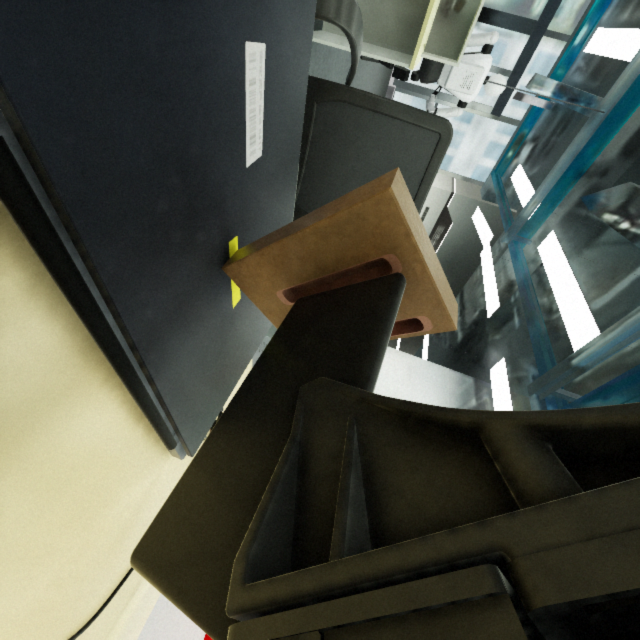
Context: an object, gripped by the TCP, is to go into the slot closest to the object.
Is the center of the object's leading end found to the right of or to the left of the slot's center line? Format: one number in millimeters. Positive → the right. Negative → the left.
11

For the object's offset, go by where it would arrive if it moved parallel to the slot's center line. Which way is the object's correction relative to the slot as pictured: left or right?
Left

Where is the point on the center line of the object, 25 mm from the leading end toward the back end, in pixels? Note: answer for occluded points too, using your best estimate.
[333, 315]

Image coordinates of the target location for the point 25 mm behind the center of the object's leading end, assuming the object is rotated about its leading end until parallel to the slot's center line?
[335, 316]

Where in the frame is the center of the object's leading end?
[346, 289]

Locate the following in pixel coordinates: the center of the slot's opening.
[331, 283]

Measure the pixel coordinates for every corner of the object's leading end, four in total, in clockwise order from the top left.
[298, 297], [401, 269], [407, 280], [304, 305]

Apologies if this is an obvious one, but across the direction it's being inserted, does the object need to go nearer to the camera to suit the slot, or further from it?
further

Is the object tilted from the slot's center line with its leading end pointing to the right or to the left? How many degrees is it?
4° right

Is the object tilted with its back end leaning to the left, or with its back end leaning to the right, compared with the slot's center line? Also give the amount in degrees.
4° left

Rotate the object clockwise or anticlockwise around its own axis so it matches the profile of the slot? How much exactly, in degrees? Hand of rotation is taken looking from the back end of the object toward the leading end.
1° anticlockwise
